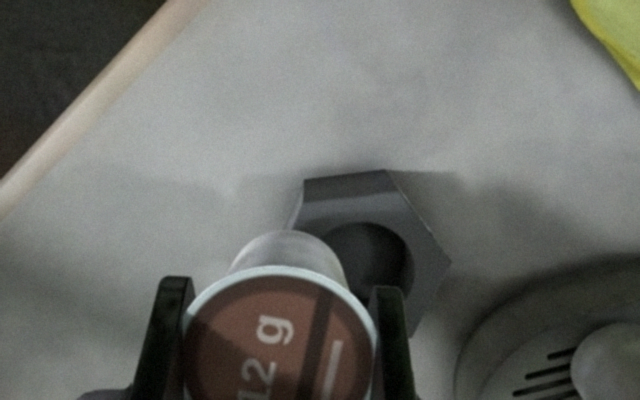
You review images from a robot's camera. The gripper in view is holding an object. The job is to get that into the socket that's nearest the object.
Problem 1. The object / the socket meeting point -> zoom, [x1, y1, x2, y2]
[90, 40, 450, 400]
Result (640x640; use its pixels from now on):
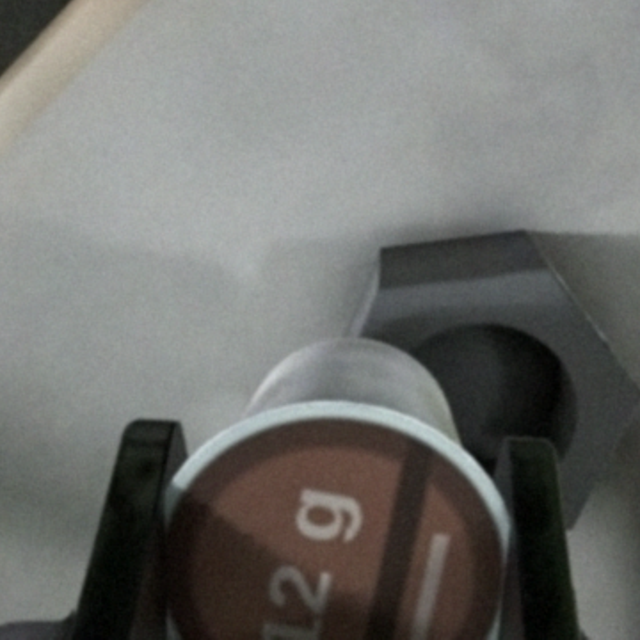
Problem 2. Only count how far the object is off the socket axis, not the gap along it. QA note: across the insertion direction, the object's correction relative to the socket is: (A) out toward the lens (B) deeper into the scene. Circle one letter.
B
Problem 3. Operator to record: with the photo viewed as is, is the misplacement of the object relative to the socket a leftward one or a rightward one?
Leftward
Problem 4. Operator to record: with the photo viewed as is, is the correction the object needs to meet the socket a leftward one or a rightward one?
Rightward
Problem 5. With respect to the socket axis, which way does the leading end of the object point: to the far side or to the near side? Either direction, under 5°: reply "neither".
neither
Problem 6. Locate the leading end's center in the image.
(351, 431)
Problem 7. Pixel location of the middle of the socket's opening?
(479, 416)
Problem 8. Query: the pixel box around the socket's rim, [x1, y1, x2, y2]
[381, 322, 577, 503]
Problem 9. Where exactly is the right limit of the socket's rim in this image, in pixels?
(577, 410)
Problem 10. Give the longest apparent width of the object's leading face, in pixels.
202 px
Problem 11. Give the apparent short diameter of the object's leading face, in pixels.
186 px
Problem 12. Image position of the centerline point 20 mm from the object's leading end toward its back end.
(344, 483)
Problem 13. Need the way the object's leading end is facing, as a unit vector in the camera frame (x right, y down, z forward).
[-0.01, -0.25, 0.97]
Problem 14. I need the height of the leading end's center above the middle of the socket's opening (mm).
18.4 mm
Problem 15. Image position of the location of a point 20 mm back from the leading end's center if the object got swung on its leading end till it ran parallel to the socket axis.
(344, 486)
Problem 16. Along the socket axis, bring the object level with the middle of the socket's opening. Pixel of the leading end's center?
(355, 390)
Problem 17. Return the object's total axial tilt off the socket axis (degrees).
1°
